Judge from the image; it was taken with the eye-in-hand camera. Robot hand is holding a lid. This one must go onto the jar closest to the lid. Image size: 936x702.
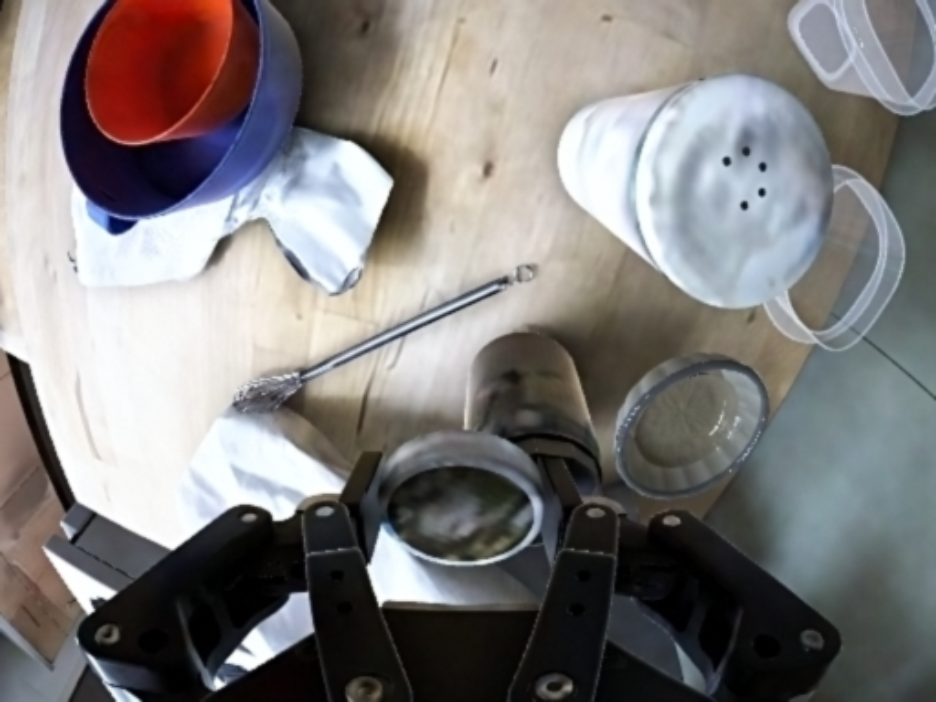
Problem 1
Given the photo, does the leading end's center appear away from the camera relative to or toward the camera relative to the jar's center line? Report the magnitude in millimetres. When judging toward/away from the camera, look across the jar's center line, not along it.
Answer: 10.7 mm toward
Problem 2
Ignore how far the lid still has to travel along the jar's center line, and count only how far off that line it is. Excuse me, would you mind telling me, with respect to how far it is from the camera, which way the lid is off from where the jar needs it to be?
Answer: Too near the camera
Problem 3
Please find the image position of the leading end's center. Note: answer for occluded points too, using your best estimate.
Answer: (461, 492)
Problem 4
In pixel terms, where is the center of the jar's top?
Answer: (536, 504)
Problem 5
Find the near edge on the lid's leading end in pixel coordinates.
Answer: (455, 427)
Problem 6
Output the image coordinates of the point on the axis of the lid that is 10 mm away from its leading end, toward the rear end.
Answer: (460, 514)
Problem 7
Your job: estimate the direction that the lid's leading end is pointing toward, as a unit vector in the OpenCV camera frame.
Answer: [0.02, -0.47, 0.88]
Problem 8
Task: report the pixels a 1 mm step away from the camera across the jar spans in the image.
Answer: 1.9
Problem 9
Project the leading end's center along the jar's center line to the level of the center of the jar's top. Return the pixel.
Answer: (461, 485)
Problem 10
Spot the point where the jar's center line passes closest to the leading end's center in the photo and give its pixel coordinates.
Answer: (536, 512)
